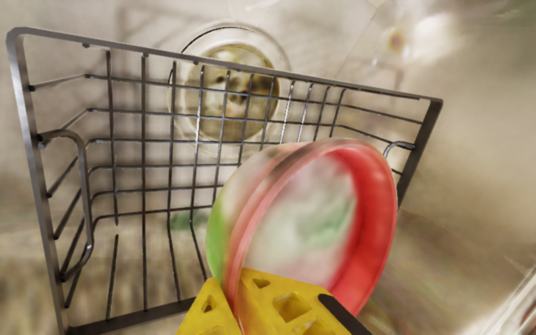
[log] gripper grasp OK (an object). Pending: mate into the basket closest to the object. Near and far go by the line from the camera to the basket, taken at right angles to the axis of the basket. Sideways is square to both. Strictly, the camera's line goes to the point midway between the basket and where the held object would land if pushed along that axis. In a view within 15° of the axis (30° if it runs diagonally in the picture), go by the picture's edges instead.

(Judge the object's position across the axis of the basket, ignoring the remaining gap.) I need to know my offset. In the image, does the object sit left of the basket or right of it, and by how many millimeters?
Left of it, 10.5 mm
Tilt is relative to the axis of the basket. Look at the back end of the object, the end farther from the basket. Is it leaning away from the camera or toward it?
Toward it
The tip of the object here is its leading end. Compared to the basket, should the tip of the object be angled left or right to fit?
Right.
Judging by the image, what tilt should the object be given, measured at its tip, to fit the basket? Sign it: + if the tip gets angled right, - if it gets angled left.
13°
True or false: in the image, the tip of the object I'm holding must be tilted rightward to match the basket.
True
